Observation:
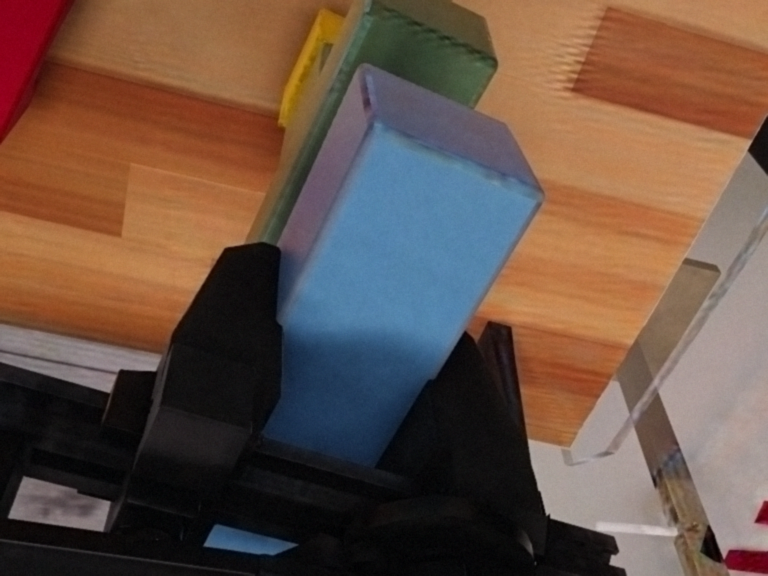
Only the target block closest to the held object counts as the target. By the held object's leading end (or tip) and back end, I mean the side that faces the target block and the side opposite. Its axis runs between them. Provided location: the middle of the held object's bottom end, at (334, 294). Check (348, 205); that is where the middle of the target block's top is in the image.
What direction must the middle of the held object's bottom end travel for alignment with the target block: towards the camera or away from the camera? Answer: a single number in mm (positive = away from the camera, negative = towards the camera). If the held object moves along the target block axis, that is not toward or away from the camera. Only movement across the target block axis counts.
-0.5

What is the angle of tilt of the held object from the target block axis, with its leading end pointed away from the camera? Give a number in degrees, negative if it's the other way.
3.9

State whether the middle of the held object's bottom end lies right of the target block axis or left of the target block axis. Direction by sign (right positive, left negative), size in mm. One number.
-2.0

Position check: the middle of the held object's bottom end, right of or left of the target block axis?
Left

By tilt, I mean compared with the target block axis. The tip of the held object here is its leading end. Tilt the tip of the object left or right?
Right

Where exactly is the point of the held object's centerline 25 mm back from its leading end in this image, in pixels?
(339, 373)

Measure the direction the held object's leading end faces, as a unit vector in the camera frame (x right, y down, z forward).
[-0.08, -0.53, 0.84]

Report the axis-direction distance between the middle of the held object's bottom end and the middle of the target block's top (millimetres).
33.3 mm

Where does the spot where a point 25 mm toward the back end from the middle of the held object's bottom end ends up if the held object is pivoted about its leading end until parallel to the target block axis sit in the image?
(330, 381)

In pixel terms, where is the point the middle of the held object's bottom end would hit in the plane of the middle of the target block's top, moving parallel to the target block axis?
(339, 206)
